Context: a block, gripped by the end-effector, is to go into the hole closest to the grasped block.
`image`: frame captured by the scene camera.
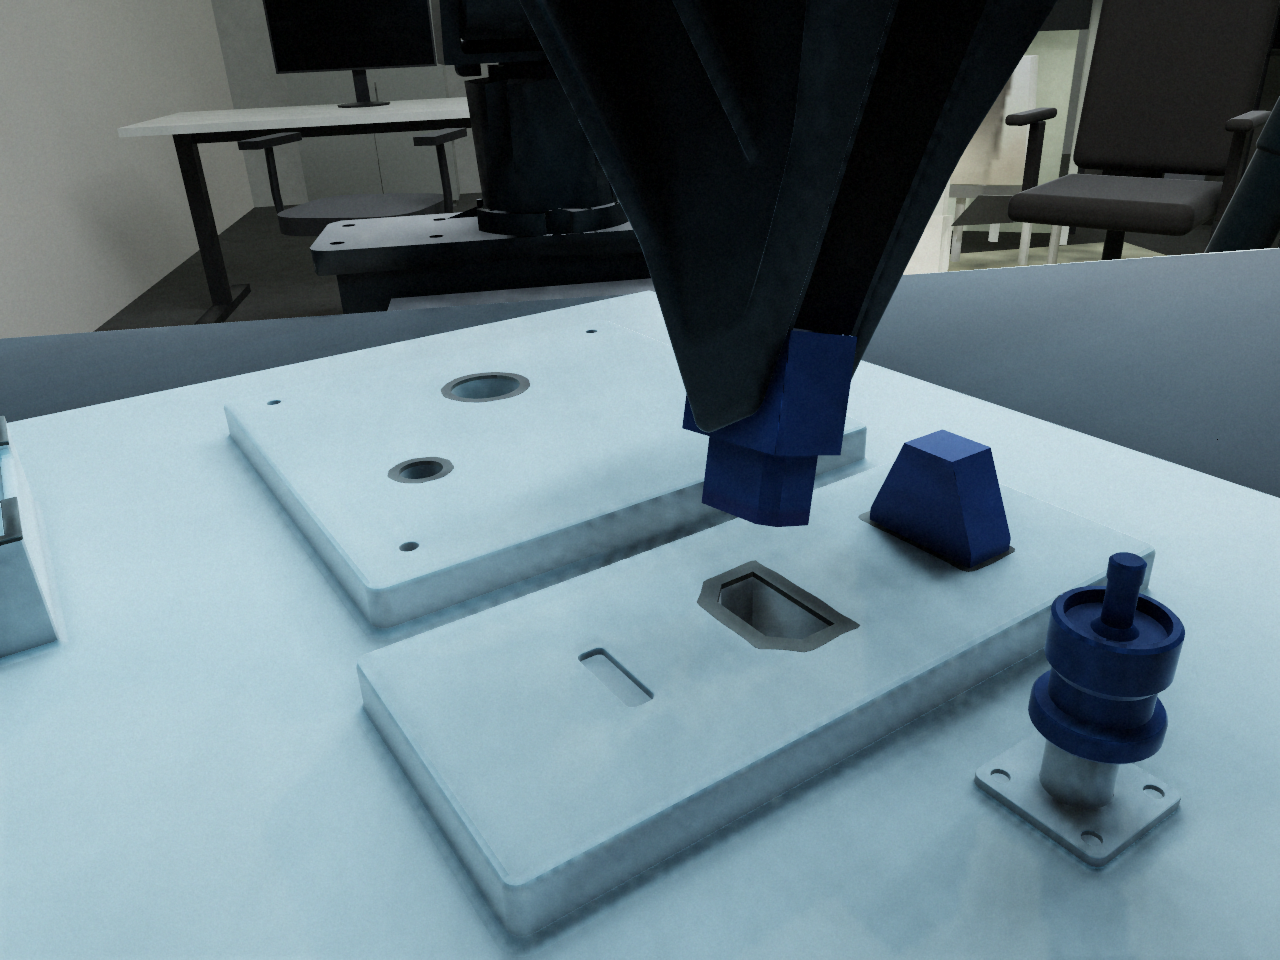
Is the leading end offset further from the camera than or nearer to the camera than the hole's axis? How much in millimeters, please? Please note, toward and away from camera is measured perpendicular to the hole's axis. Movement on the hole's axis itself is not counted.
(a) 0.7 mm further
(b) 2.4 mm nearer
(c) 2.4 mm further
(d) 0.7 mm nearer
c

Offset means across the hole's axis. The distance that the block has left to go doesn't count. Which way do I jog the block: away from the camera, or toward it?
toward

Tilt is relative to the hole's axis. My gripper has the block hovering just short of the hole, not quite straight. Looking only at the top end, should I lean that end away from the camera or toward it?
Toward the camera.

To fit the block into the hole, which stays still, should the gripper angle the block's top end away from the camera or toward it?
Angle the top end 15 degrees toward the camera.
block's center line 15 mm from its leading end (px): x=762, y=409
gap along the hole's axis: 14.6 mm
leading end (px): x=749, y=512
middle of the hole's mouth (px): x=766, y=607
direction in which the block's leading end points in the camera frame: [-0.11, 0.98, 0.19]
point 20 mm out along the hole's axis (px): x=768, y=486

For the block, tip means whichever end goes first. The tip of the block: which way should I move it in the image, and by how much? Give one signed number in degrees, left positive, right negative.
-7°

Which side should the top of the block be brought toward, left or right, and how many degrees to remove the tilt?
Left, 7°
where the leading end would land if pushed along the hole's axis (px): x=748, y=598
